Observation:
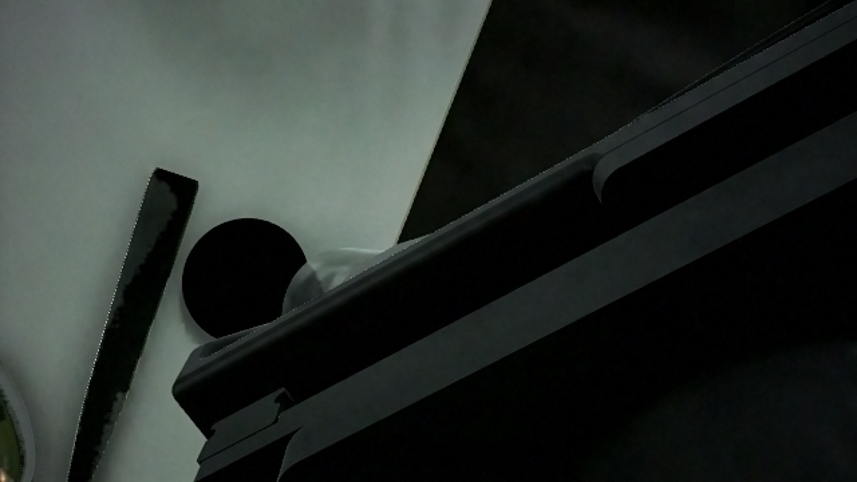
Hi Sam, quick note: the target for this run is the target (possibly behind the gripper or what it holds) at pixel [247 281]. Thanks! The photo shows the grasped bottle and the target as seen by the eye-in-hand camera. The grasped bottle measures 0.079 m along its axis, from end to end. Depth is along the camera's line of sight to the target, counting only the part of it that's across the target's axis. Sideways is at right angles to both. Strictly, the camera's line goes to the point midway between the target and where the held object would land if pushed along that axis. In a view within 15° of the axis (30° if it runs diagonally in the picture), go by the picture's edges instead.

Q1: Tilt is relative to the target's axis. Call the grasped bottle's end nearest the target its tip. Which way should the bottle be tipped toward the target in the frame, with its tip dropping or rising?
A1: rising
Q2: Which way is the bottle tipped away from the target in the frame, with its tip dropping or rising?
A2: dropping
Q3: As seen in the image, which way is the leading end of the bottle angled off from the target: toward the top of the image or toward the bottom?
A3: bottom
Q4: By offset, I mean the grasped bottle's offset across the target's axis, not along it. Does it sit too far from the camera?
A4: Yes.
